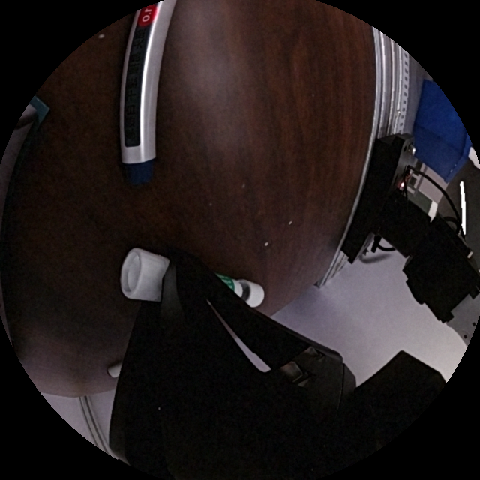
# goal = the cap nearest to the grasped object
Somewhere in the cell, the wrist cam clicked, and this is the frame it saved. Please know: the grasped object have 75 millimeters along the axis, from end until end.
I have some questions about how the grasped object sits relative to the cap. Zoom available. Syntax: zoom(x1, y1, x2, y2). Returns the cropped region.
zoom(180, 230, 280, 330)
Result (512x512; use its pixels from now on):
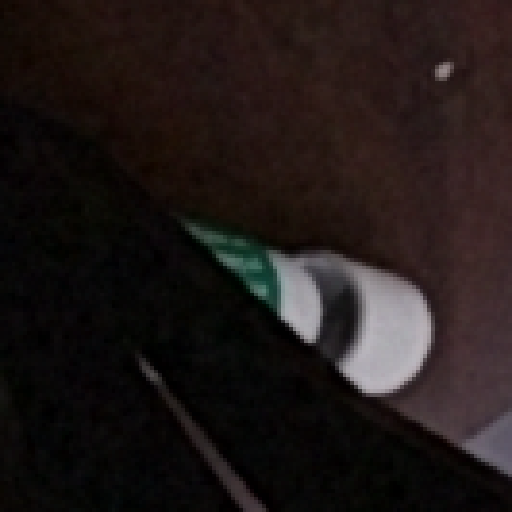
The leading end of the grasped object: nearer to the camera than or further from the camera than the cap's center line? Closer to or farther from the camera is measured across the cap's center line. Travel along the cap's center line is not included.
further
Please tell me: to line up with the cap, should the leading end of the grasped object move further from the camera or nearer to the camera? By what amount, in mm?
nearer, 2.5 mm
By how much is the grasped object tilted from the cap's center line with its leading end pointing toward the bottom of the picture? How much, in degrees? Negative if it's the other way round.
-3
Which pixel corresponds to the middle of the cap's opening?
(303, 318)
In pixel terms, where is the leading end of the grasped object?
(274, 311)
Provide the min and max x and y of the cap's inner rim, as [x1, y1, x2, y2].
[253, 258, 357, 378]
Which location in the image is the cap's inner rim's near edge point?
(357, 328)
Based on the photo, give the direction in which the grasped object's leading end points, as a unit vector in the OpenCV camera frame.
[0.47, 0.31, 0.82]
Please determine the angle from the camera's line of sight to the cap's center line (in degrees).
33 deg
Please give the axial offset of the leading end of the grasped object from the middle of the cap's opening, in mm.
3.5 mm
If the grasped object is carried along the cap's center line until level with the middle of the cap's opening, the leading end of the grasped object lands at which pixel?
(288, 314)
